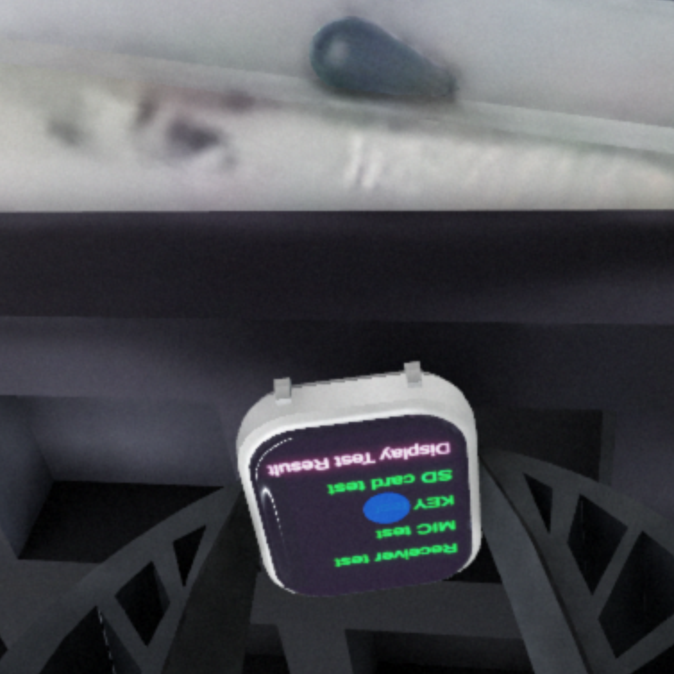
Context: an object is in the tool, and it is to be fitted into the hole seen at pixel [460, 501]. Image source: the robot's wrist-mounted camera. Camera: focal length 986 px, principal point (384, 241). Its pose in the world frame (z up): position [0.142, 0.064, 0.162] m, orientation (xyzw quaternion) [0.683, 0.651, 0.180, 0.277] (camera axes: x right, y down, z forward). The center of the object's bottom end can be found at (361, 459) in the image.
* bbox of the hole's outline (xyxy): [296, 401, 619, 589]
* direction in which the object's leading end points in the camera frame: [-0.09, -0.59, 0.80]
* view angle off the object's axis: 49°
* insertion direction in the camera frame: [0.11, -0.61, 0.78]
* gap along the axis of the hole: 12 mm
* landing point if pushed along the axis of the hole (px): (370, 405)
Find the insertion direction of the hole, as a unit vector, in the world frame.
[0.00, 0.00, -1.00]
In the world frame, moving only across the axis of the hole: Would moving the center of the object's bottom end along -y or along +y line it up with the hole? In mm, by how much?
15 mm +y
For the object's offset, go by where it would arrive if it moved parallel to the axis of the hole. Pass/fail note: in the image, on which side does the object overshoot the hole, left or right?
Left
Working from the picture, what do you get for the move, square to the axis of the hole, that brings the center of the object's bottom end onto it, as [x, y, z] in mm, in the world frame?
[26.3, 14.8, 0.0]
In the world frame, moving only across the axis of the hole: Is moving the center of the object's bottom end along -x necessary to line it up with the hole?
no
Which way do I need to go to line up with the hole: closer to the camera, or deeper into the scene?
Deeper into the scene.
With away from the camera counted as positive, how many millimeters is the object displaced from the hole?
-24 mm
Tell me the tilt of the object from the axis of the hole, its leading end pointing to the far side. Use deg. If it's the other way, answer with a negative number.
2
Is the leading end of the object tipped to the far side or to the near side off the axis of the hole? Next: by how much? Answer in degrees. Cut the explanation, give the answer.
2° to the far side
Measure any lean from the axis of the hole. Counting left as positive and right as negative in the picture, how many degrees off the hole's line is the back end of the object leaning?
-12°
